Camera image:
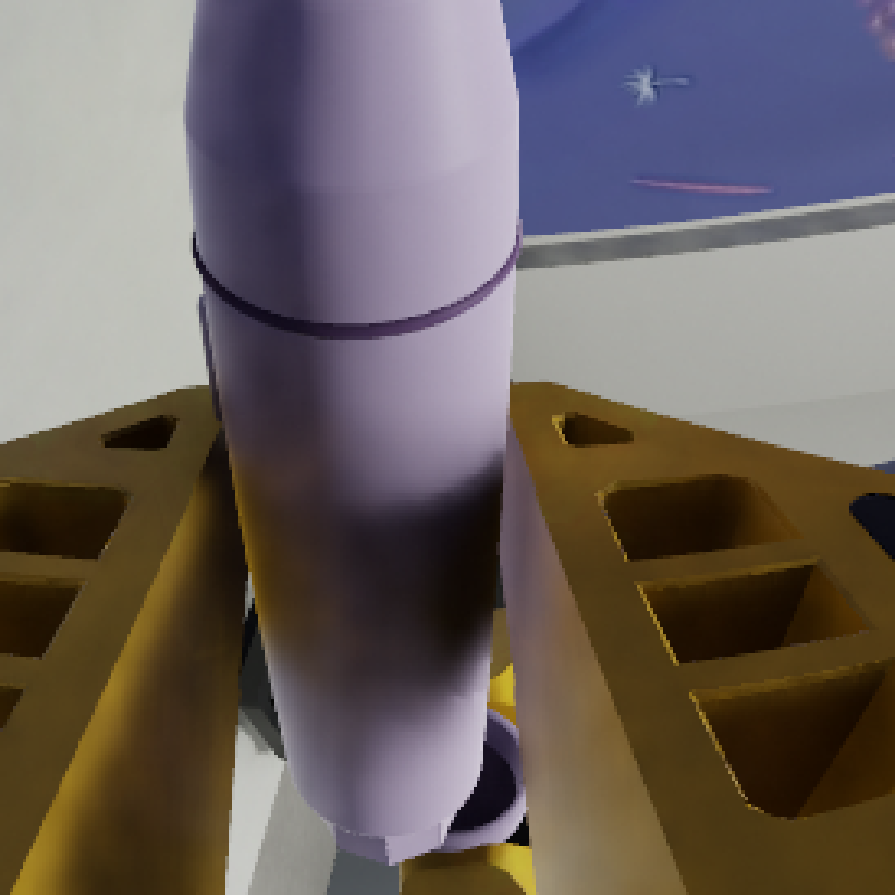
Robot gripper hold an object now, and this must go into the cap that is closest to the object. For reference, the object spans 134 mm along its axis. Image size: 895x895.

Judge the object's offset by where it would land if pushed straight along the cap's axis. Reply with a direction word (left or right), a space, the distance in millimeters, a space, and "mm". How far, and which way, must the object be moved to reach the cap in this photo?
right 7.9 mm
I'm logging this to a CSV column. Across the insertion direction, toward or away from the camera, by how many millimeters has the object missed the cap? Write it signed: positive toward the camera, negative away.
7.4
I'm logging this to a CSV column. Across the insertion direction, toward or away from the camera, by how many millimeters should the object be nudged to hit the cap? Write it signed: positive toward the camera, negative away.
-7.4
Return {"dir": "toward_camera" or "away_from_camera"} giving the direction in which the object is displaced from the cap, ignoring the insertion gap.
{"dir": "toward_camera"}
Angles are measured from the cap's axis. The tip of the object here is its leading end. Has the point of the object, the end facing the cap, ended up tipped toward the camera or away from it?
Toward the camera
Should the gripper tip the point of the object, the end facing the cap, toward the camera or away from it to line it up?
Away from it
